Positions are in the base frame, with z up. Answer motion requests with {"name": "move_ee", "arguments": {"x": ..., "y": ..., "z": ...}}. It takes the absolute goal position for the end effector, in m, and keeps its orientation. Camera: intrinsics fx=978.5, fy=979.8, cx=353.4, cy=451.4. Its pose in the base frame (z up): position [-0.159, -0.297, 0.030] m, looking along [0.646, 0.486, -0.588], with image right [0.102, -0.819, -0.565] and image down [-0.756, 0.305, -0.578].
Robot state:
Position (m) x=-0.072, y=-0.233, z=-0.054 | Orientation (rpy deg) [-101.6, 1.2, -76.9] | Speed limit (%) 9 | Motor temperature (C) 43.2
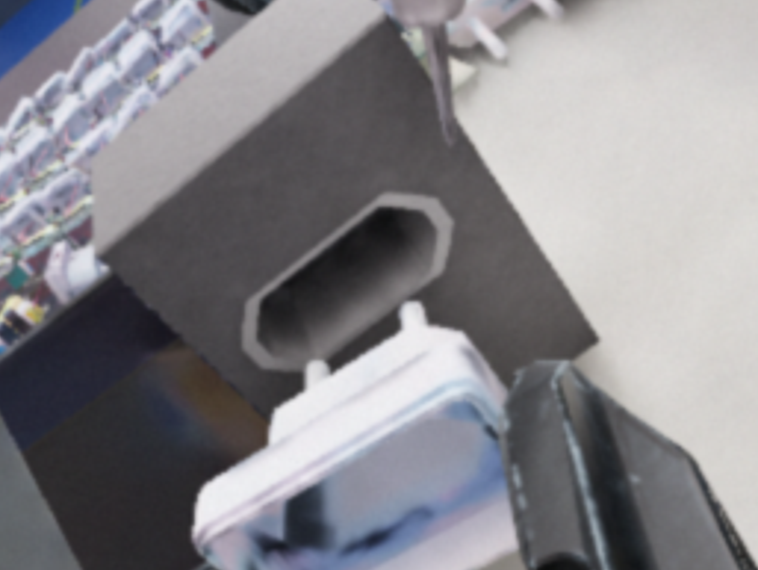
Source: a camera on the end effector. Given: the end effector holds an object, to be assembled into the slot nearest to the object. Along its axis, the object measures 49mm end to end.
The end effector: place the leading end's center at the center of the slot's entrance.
{"name": "move_ee", "arguments": {"x": -0.060, "y": -0.230, "z": -0.052}}
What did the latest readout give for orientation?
[-101.6, 1.2, -76.9]
